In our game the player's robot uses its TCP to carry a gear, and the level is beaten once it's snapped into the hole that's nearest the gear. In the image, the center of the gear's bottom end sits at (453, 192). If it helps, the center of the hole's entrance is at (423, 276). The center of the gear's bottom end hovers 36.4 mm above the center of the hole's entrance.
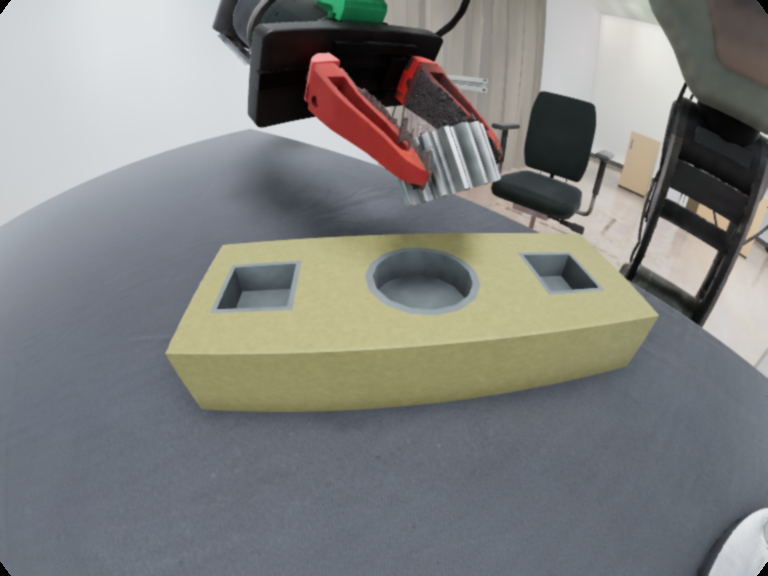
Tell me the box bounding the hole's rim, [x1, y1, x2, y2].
[373, 251, 472, 309]

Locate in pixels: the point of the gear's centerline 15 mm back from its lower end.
(442, 159)

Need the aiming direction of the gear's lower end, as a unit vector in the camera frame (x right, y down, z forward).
[0.32, 0.92, 0.24]

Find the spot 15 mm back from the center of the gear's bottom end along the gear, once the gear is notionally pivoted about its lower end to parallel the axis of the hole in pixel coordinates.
(457, 159)

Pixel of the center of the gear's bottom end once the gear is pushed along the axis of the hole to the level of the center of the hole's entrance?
(444, 263)

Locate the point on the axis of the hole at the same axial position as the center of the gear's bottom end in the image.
(430, 200)

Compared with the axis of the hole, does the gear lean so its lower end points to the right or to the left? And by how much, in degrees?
23 degrees right

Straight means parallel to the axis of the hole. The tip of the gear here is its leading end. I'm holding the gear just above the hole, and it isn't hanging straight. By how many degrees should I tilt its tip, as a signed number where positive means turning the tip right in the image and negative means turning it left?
-23°

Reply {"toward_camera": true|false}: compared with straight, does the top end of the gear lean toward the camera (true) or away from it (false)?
{"toward_camera": false}

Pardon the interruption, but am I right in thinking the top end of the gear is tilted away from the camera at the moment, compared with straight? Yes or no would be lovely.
Yes

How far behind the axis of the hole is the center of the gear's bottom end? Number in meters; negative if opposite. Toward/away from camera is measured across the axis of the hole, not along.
+0.0132

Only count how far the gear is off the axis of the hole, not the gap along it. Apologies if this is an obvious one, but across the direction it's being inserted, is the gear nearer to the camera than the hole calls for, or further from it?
further
